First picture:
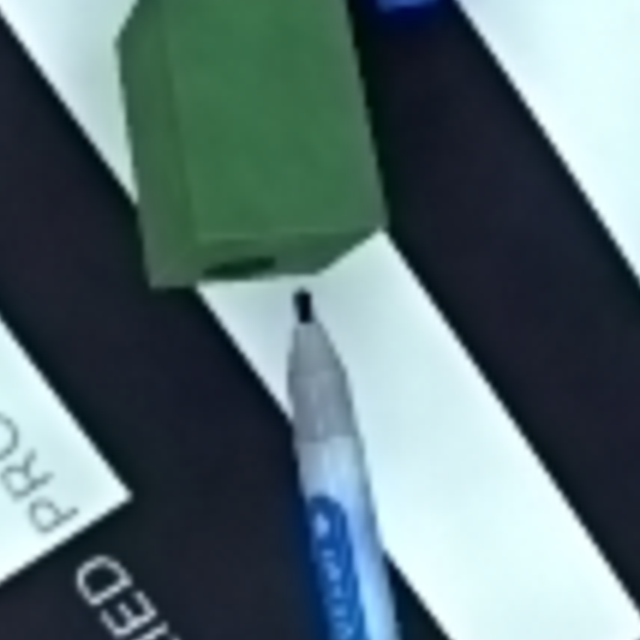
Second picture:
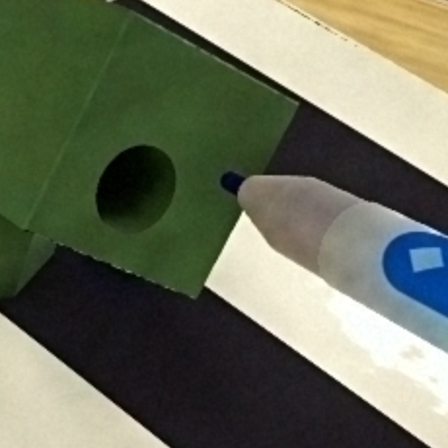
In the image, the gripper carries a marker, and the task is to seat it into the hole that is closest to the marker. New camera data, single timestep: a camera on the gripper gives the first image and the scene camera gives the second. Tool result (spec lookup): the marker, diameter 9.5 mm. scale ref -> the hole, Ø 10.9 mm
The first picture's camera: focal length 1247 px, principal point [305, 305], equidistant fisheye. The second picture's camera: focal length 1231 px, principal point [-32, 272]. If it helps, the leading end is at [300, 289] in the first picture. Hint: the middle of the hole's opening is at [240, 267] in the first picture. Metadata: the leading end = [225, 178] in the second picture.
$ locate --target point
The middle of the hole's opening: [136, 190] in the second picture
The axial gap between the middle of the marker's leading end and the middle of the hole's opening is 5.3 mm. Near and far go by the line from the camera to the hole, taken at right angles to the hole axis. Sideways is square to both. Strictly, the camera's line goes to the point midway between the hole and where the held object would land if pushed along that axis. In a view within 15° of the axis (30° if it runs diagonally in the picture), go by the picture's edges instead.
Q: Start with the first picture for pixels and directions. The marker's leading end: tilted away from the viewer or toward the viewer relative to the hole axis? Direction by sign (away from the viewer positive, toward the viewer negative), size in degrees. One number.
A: -0.8

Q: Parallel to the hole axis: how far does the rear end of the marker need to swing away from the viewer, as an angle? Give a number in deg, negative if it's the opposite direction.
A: -0.8

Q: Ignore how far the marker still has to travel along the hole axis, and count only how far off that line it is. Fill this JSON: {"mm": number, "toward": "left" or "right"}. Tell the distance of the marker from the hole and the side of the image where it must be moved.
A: {"mm": 8.2, "toward": "left"}

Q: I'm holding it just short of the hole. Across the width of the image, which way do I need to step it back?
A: To the left.

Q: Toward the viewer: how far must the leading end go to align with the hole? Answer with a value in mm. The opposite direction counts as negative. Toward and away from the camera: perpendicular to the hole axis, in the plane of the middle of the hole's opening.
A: -3.0

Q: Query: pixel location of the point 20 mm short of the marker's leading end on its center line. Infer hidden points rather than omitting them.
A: [326, 425]

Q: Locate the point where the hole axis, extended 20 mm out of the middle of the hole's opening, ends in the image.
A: [262, 400]

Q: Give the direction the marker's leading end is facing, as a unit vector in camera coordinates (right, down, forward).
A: [-0.18, -0.97, 0.16]

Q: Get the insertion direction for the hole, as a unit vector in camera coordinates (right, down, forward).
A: [-0.17, -0.97, 0.17]

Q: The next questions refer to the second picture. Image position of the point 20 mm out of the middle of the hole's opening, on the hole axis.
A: [238, 249]

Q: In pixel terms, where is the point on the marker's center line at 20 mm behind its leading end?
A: [342, 239]

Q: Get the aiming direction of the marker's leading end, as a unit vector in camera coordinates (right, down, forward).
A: [-0.42, -0.37, 0.83]

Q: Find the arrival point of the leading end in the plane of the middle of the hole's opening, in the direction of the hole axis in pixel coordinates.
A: [199, 165]

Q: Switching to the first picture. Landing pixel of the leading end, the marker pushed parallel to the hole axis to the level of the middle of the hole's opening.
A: [294, 254]
